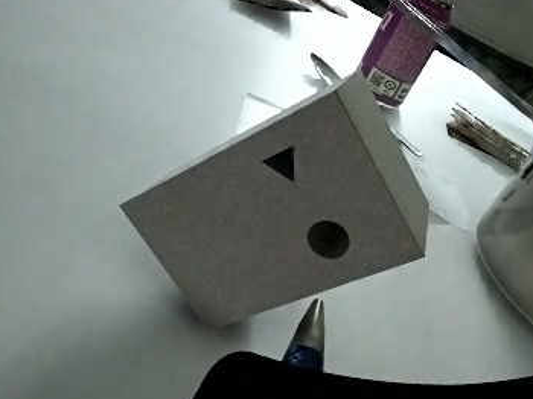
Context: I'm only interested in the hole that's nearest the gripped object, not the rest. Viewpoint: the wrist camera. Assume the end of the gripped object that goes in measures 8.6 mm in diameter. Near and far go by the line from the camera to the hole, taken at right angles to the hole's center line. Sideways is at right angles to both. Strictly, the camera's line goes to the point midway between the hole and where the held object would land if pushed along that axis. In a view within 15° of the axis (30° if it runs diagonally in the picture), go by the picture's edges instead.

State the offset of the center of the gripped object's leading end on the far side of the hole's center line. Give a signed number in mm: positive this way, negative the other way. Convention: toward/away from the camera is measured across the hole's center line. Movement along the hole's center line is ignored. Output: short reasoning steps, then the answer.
Leading end at (318, 302), hole at (328, 240)
Gap along the axis ≈ 34.3 mm
Pushed straight in, it lands at (349, 228)
Its miss has a component of 19.2 px toward the camera
Scale that way ≈ 2.93 px/mm
Offset = 19.2 / 2.93 = 6.6 mm
=> -6.6
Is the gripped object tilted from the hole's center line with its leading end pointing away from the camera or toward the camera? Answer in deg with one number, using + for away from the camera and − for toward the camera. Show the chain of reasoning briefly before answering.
Leading end at (318, 302)
10 mm back along its center line: (308, 340)
If it were straight, that would be at (305, 333)
The difference has a component of 4.8 px away from the camera
At about 3.73 px/mm, that's 4.8 / 3.73 = 1.3 mm
Its back end leans asin(1.3 / 10) = 7° that way, so its leading end points toward the camera
=> -7
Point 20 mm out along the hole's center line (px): (309, 278)
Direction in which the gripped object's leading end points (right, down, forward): [0.15, -0.54, 0.82]
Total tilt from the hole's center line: 10°
